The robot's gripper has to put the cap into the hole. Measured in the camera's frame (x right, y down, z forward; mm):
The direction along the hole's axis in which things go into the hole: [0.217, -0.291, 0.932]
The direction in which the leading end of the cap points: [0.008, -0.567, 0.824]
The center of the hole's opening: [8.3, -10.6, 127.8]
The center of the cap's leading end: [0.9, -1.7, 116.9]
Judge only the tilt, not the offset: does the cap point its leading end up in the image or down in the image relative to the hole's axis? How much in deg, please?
17° up
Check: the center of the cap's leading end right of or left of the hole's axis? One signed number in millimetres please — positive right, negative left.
-4
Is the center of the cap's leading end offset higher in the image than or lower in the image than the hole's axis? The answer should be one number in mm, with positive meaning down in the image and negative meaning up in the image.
5
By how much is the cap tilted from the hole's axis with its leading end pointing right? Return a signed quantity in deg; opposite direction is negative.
-12
